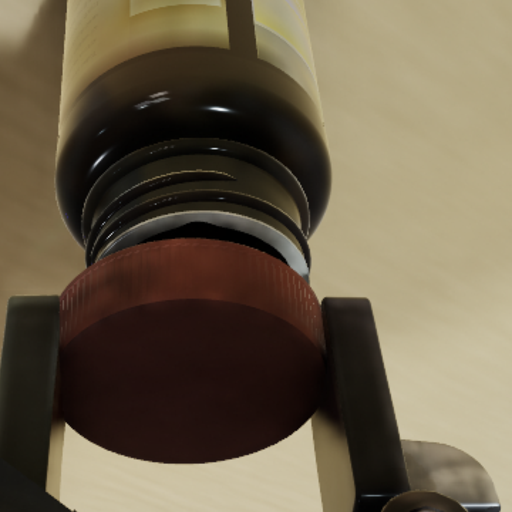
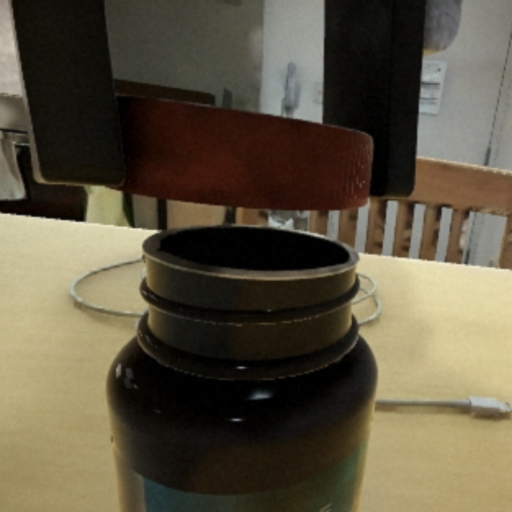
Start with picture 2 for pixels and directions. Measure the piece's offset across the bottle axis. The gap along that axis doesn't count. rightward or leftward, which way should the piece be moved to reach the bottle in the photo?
rightward
